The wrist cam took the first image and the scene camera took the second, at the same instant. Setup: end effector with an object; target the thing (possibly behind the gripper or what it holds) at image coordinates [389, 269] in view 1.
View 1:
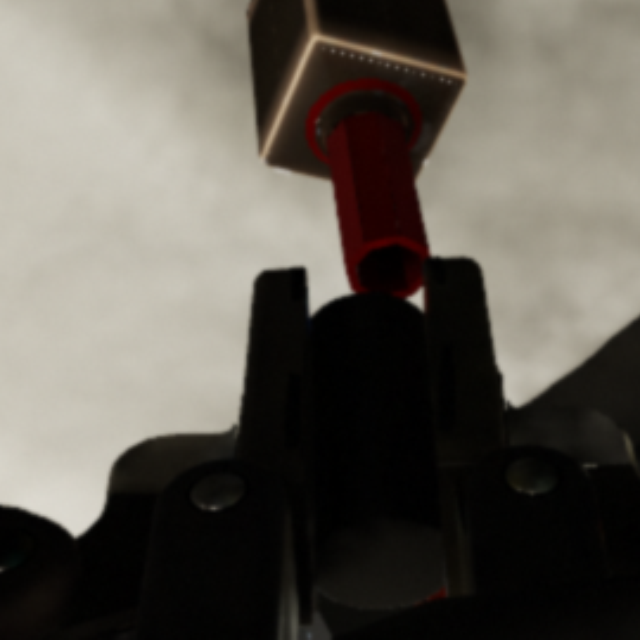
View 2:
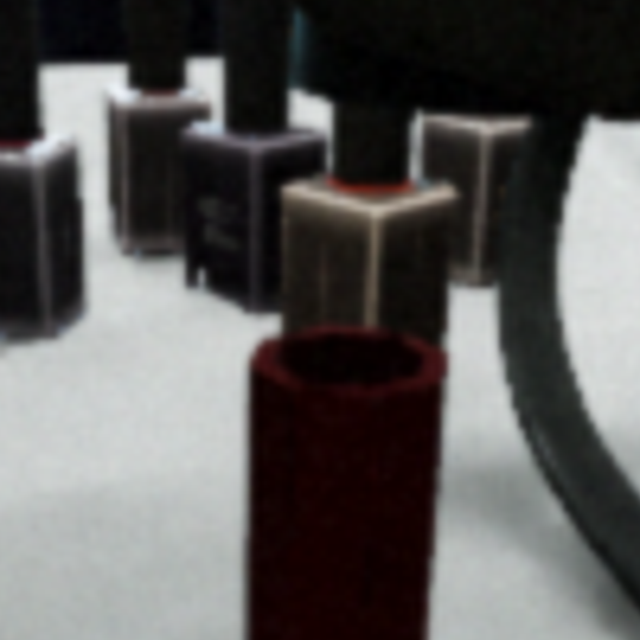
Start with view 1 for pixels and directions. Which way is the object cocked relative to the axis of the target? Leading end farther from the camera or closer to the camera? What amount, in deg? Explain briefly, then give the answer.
If it were straight, the object would be seen about 47° from end-on
It's seen about 46° from end-on
Its back end leans 47 - 46 = 1° closer to the camera, so its leading end points farther from the camera
Final answer: Farther, 1°
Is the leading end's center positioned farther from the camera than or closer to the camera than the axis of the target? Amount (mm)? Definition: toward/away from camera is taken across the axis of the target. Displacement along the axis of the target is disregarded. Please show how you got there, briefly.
View 1: leading end at (367, 338), target at (389, 269)
View 2: leading end at (432, 98), target at (349, 358)
Let g be the gap along the axis, d the offset away from view 1's camera, and s the offset to the right in view 1
s ≈ -4.5 mm
In view 1 it looks 8.1 mm out along the axis: 0.7 g + 0.72 d + 0.01 s = 8.1
In view 2 it looks 4.3 mm across the axis (right is positive): -0.98 d - 0.19 s = 4.3
Solving: g = 15.3 mm, d = -3.5 mm
Final answer: Closer, 3.5 mm
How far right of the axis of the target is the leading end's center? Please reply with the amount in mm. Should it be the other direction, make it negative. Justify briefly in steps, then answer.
Leading end at (367, 338), target at (389, 269)
Gap along the axis ≈ 15.3 mm
Pushed straight on, it lands at (354, 257)
Its miss has a component of 32.7 px left
Scale that way ≈ 7.27 px/mm
Offset = 32.7 / 7.27 = 4.5 mm
Final answer: -4.5
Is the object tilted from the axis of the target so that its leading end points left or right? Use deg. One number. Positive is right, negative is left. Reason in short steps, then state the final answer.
Leading end at (367, 338)
30 mm back along its center line: (381, 530)
If it were straight, that would be at (396, 532)
The difference has a component of 15.0 px left
At about 8.96 px/mm, that's 15.0 / 8.96 = 1.7 mm
Its back end leans asin(1.7 / 30) = 3° that way, so its leading end points right
Final answer: +3
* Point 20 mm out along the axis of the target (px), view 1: (409, 377)
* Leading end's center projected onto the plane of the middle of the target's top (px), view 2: (417, 340)
